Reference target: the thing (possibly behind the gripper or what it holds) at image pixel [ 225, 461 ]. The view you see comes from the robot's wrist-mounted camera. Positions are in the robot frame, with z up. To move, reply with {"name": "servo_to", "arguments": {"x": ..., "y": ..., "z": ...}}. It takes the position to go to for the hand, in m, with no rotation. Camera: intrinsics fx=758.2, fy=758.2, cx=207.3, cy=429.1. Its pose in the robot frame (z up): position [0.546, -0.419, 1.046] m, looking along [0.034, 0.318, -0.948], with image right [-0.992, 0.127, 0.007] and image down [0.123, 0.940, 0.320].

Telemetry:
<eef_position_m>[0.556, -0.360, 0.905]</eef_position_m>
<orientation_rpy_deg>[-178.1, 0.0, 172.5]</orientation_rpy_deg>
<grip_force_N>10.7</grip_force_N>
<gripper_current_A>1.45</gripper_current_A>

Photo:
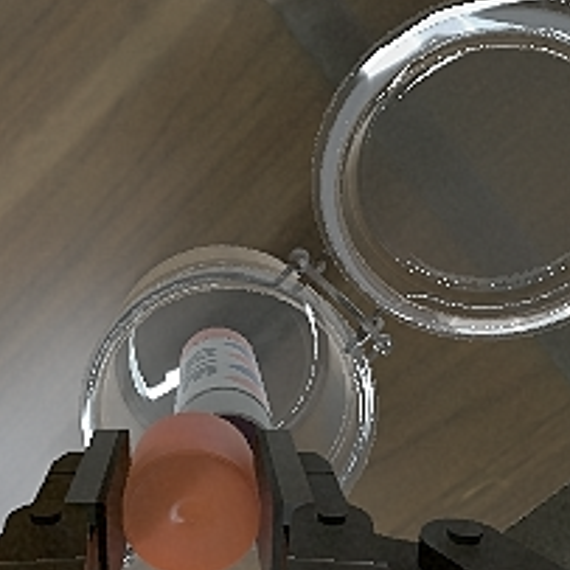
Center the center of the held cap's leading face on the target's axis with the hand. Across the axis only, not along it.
{"name": "servo_to", "arguments": {"x": 0.549, "y": -0.356, "z": 0.905}}
